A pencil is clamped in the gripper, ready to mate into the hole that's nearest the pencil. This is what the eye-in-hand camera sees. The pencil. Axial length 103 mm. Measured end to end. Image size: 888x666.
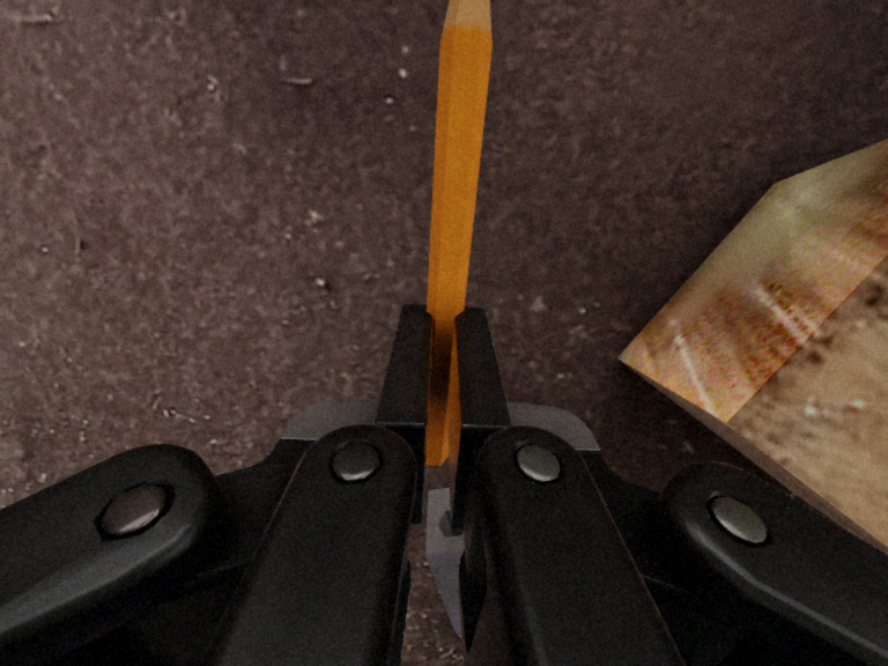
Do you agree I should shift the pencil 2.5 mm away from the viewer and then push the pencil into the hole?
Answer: No. Tilt the pencil's tail end 14.8° to the left and 4.4° away from the viewer, pivoting on its leading end. Then make that move, and slide it straight in.
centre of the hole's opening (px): (453, 522)
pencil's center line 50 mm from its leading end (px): (447, 277)
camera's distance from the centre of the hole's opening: 12.9 cm
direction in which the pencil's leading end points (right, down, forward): [-0.07, 0.87, 0.49]
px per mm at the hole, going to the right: 3.2
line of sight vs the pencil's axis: 42.1°
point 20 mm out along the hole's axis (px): (440, 480)
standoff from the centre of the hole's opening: 32.7 mm
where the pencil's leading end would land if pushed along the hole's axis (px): (456, 529)
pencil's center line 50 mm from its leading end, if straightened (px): (380, 280)
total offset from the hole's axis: 2.5 mm
